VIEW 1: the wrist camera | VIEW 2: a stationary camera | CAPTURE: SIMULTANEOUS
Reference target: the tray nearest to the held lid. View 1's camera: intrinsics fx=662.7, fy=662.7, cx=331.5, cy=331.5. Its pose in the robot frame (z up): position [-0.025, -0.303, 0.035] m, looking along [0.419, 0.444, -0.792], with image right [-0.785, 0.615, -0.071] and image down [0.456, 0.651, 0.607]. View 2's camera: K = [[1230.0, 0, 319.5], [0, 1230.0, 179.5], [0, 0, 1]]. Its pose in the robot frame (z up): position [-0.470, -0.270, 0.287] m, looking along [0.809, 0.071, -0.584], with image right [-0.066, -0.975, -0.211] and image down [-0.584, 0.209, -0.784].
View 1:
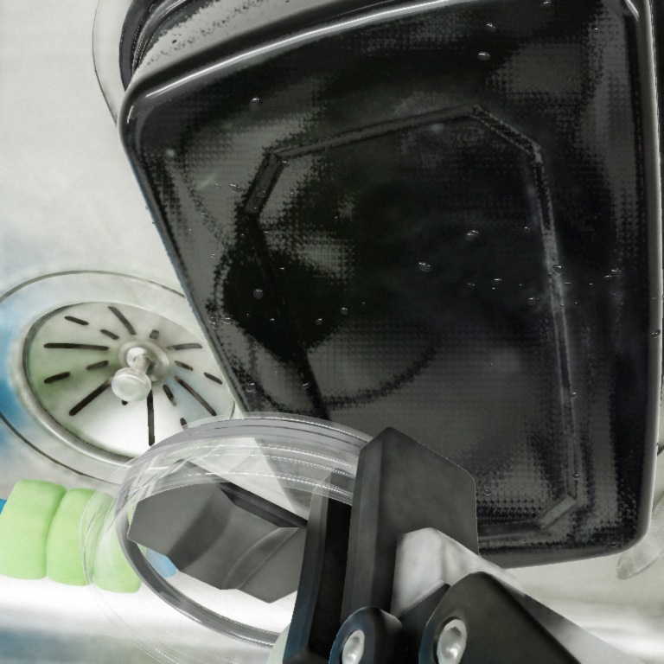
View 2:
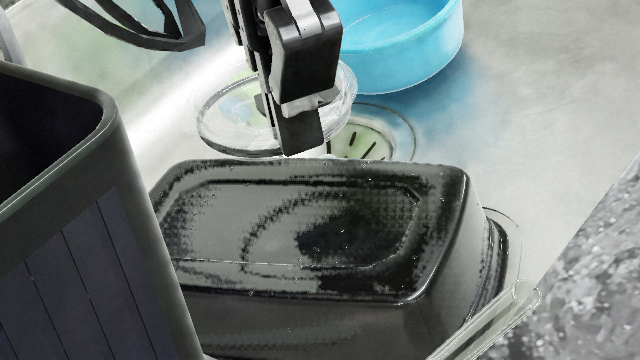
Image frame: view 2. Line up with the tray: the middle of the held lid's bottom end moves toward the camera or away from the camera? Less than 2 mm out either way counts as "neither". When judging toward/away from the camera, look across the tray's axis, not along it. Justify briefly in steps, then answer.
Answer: View 2: leading end at [275, 118], tray at [282, 220]
View 1: leading end at [291, 536], tray at [436, 378]
Let g be the gap along the axis, d the offset away from view 2's camera, and s the offset to the right in view 2
s ≈ 11.1 mm
In view 2 it looks 52.4 mm out along the axis: 0.8 g + 0.6 d - 0.01 s = 52.4
In view 1 it looks -36.8 mm across the axis (right is positive): -0.81 d - 0.59 s = -36.8
Solving: g = 37.6 mm, d = 37.3 mm
Answer: toward
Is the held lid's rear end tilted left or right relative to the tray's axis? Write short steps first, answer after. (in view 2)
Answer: Leading end at [275, 118]
10 mm back along its center line: [271, 102]
If it were straight, that would be at [270, 102]
The difference has a component of 1.3 px right
At about 1.93 px/mm, that's 1.3 / 1.93 = 0.7 mm
Its rear end leans asin(0.7 / 10) = 4° that way, so its leading end points left
Answer: right
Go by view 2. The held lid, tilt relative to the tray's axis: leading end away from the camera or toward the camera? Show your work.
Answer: If it were straight, the held lid would be seen about 58° from end-on
It's seen about 59° from end-on
Its rear end leans 59 - 58 = 1° away from the camera, so its leading end points toward the camera
Answer: toward
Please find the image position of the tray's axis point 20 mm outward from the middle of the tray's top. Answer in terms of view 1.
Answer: [440, 434]
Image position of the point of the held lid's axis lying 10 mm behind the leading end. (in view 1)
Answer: [282, 573]
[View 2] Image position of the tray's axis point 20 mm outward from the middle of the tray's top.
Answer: [273, 190]
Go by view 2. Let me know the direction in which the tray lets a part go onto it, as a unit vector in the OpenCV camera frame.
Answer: [0.21, 0.78, 0.58]
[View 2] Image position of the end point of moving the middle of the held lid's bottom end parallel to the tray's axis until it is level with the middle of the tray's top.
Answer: [291, 174]
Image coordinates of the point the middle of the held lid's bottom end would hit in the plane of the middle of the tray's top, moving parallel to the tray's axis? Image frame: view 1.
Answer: [307, 423]
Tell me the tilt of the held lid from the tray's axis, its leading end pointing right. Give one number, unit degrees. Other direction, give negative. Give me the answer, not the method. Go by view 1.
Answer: 4
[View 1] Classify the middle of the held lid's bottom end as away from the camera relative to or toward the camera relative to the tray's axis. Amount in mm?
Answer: away, 18.6 mm
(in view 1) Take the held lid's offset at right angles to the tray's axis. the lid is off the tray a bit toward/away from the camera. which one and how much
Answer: away, 18.6 mm
